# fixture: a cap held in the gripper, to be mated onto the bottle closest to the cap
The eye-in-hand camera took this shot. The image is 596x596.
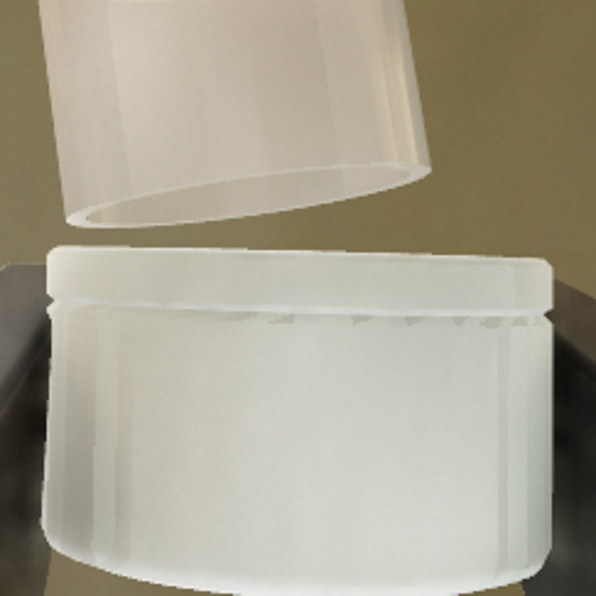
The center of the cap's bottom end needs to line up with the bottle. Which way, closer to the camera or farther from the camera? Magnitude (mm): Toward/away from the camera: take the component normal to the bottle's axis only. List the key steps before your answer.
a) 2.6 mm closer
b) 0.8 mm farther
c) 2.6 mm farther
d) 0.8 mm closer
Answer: Leading end at [294, 253], bottle at [247, 198]
Gap along the axis ≈ 4.3 mm
Pushed straight on, it lands at [285, 189]
Its miss has a component of 4.5 px closer to the camera
Scale that way ≈ 1.73 px/mm
Offset = 4.5 / 1.73 = 2.6 mm
=> c

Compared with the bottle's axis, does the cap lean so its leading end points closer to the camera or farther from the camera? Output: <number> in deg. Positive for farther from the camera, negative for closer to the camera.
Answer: -4

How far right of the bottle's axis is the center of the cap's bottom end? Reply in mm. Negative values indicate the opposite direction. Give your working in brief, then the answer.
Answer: Leading end at [294, 253], bottle at [247, 198]
Gap along the axis ≈ 4.3 mm
Pushed straight on, it lands at [285, 189]
Its miss has a component of 39.2 px right
Scale that way ≈ 15.01 px/mm
Offset = 39.2 / 15.01 = 2.6 mm
=> +2.6

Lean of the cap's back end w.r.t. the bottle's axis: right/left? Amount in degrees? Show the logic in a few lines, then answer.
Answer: Leading end at [294, 253]
10 mm back along its center line: [292, 407]
If it were straight, that would be at [317, 407]
The difference has a component of 24.8 px left
At about 15.54 px/mm, that's 24.8 / 15.54 = 1.6 mm
Its back end leans asin(1.6 / 10) = 9° that way, so its leading end points right
=> Left, 9°
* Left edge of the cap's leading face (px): [50, 247]
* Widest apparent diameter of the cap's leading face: 505 px
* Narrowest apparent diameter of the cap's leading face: 6 px
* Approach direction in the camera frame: [-0.12, -0.98, 0.16]
